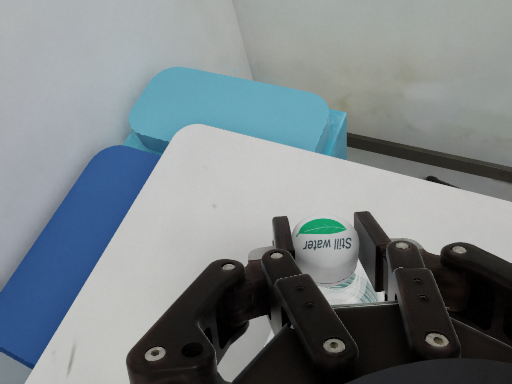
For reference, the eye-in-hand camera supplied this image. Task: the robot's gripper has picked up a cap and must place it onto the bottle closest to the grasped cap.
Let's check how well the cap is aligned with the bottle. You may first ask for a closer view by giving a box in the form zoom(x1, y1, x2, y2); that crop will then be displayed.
zoom(250, 210, 370, 330)
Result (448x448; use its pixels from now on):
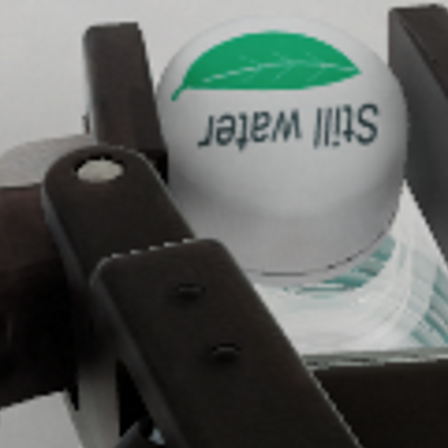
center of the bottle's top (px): (317, 217)
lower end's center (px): (273, 178)
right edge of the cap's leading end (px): (399, 178)
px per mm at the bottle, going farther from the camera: 7.1
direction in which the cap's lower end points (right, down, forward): [0.06, 0.68, 0.73]
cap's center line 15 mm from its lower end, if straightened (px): (267, 136)
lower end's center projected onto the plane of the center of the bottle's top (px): (276, 204)
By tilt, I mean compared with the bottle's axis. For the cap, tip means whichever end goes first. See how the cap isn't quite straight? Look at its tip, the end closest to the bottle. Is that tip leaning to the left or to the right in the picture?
Left
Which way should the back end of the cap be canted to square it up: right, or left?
It should be canted left.
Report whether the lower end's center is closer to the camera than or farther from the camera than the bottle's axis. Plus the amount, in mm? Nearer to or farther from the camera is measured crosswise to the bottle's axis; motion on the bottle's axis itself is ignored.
farther, 2 mm
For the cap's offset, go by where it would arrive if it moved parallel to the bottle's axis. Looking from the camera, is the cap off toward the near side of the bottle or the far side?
Far side
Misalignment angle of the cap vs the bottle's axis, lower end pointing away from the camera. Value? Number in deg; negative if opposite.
-14.0
